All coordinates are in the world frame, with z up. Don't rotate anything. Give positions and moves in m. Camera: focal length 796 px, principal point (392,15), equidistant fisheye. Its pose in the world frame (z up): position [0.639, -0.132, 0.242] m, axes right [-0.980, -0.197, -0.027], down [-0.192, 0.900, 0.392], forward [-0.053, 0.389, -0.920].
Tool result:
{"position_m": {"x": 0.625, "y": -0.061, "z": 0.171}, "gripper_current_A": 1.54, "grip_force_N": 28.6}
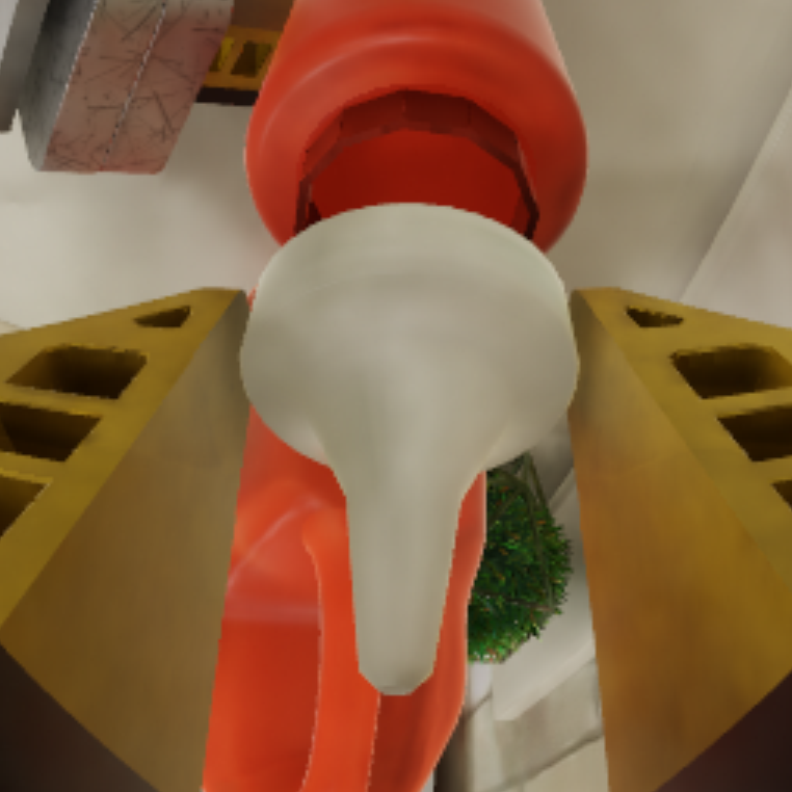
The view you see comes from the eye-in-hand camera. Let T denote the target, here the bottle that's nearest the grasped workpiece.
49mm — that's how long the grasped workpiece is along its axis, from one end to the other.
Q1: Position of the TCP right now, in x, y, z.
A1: {"x": 0.625, "y": -0.061, "z": 0.171}
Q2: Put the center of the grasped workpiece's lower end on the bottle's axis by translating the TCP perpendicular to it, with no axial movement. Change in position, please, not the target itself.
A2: {"x": 0.000, "y": -0.005, "z": 0.000}
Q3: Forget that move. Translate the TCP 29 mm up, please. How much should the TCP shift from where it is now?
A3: {"x": 0.000, "y": 0.000, "z": 0.029}
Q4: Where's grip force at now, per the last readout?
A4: 28.6 N
